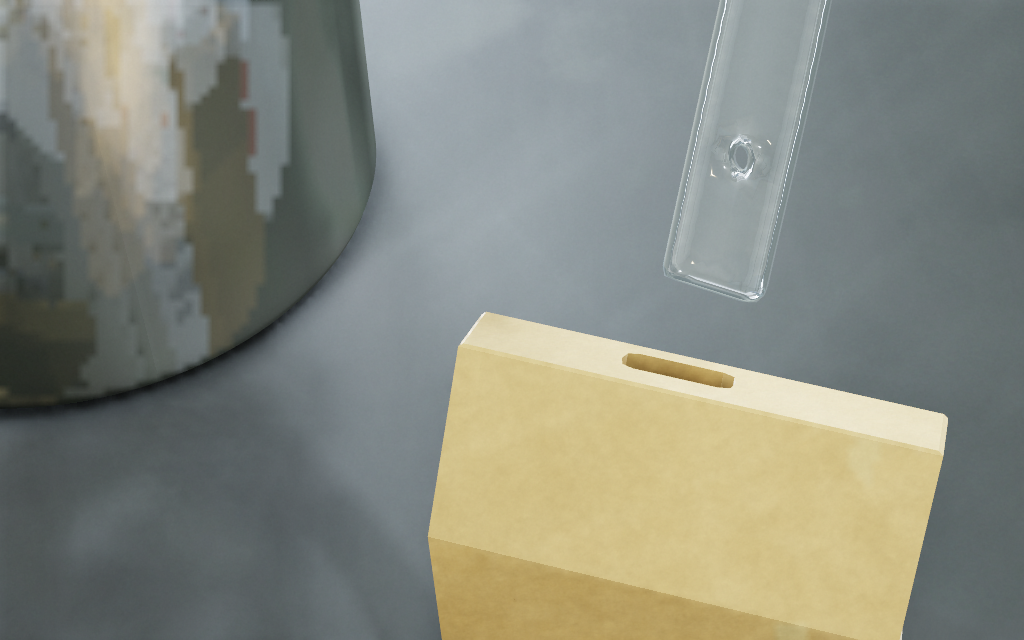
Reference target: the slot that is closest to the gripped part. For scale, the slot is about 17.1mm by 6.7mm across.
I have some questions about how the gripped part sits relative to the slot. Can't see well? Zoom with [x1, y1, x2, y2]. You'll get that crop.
[370, 0, 900, 530]
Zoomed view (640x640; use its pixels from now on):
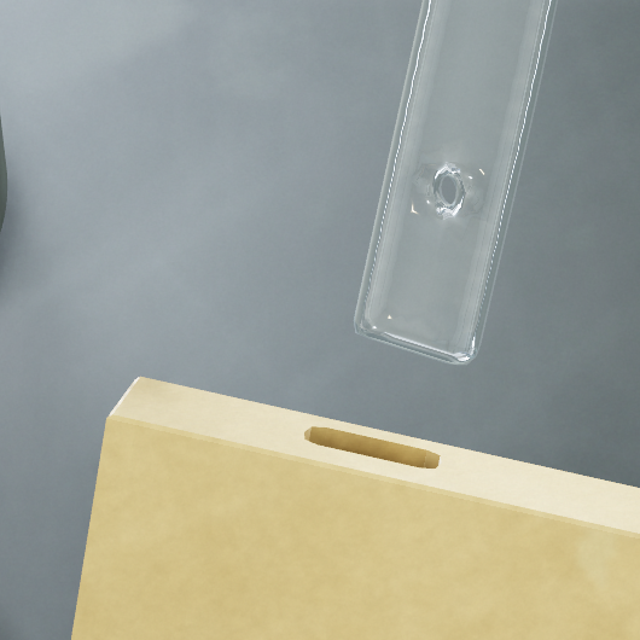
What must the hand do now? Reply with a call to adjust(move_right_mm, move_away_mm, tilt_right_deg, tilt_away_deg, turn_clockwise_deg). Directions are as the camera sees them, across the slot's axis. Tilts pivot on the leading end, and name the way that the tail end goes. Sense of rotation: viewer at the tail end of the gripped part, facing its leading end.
adjust(-2.5, -0.6, 0, -5, -22)
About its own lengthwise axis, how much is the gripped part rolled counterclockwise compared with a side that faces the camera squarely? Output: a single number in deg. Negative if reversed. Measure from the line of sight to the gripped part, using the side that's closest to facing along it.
-25.9
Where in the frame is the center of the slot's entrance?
[372, 447]
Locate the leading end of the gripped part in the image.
[412, 351]
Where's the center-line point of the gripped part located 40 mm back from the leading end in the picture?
[479, 24]
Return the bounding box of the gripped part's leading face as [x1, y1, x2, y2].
[352, 332, 474, 370]
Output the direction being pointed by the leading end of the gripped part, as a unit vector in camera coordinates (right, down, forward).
[-0.17, 0.95, 0.26]
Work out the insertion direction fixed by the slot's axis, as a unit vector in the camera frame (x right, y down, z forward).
[-0.16, 0.93, 0.34]
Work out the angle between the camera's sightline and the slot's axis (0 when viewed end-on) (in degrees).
69.6°
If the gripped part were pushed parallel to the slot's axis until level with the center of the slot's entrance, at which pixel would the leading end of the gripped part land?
[392, 449]
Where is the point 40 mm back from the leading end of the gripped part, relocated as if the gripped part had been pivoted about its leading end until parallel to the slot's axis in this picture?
[475, 28]
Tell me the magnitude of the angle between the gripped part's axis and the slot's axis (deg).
5.0°
